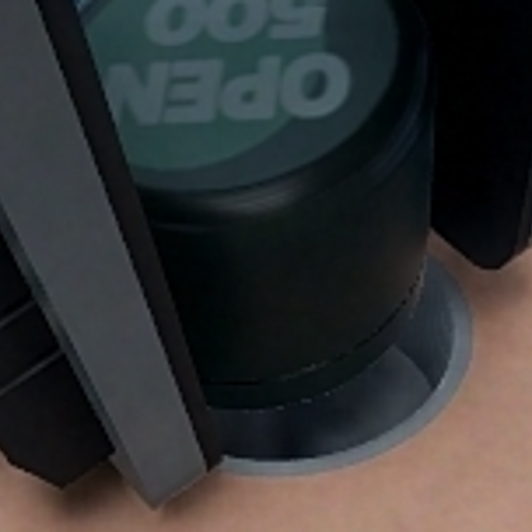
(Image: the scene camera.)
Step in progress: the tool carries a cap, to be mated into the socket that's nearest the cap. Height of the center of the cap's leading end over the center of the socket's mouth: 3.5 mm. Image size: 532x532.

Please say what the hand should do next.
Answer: Tilt the cap's top 4° right and 8° away from the camera, pivoting on its leading end. Shift the cap 1.9 mm right and 3.3 mm toward the camera. Then guide it straight in.
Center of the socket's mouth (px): (283, 331)
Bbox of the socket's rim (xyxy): [117, 222, 454, 461]
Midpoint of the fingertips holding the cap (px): (286, 241)
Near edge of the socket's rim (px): (294, 460)
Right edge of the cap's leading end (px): (423, 252)
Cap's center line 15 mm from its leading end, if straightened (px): (243, 94)
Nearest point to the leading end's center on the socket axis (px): (281, 298)
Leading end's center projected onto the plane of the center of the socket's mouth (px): (262, 309)
